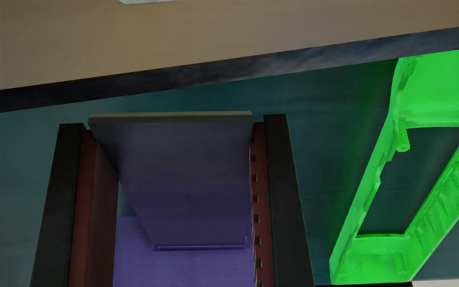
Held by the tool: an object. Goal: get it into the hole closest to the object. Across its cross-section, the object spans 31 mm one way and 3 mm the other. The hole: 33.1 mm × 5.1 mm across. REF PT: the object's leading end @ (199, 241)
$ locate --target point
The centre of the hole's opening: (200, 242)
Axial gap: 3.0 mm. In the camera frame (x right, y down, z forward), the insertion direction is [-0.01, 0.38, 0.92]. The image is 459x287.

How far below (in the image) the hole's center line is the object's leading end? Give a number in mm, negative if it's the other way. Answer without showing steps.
0.2

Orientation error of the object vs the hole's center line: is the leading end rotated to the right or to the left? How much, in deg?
Right, 1°

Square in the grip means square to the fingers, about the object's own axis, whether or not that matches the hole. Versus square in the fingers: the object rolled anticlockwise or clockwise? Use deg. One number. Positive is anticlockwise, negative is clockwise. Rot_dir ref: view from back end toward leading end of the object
-1

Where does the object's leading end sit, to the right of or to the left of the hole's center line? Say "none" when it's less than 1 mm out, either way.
none

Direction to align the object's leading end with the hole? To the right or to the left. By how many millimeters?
Right, 0.2 mm

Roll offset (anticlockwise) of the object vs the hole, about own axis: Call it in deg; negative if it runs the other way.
-1

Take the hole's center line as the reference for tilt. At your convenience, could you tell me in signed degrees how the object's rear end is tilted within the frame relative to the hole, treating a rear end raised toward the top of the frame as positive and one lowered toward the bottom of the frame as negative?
+2°

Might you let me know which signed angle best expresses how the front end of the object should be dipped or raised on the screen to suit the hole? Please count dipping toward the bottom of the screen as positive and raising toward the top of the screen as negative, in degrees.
-2°

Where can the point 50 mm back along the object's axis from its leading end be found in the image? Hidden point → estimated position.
(188, 192)

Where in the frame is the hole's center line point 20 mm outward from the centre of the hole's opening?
(198, 229)

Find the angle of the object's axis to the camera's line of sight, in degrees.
15°

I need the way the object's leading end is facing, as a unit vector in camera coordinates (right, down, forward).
[0.01, 0.42, 0.91]

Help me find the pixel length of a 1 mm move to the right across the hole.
2.9

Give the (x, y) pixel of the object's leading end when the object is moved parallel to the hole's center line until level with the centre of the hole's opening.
(199, 243)
